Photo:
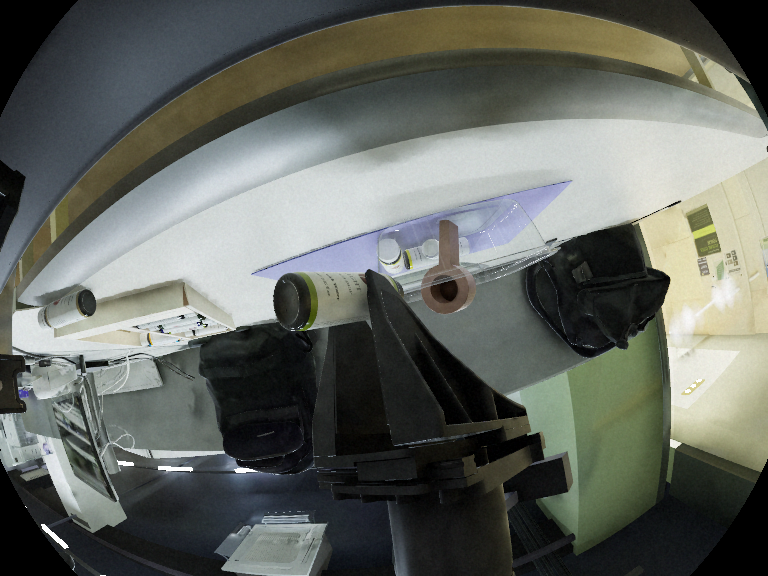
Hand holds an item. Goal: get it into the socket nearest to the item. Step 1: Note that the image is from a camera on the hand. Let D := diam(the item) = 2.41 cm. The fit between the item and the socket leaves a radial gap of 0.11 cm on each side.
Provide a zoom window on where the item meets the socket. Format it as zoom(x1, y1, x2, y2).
zoom(210, 170, 510, 470)
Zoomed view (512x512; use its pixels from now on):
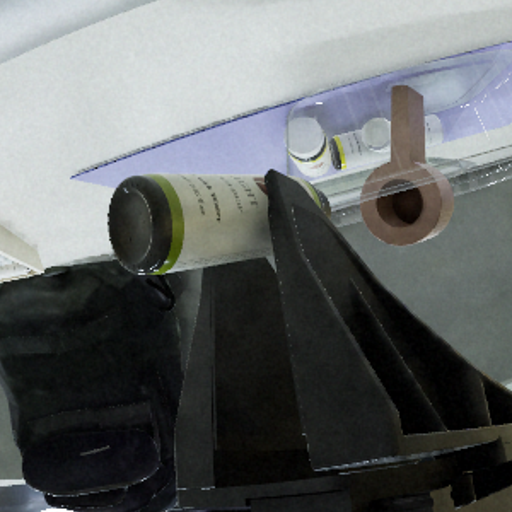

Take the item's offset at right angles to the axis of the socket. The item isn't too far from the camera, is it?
No, it isn't.

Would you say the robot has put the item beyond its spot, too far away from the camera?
No

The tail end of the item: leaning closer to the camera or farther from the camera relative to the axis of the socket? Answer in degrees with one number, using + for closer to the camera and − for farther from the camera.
-7

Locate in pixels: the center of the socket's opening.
x=399, y=203

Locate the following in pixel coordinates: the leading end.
x=310, y=211

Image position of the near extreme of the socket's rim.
x=422, y=201

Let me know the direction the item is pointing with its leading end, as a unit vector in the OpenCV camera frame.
[0.61, -0.03, 0.79]

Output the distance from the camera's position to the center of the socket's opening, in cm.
26.4 cm

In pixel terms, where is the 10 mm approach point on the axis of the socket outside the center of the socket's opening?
x=393, y=203

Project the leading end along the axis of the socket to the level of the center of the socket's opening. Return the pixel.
x=407, y=203

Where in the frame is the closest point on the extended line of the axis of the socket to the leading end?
x=298, y=211

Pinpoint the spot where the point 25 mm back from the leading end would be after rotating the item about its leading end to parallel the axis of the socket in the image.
x=269, y=215

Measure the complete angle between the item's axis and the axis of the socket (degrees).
7
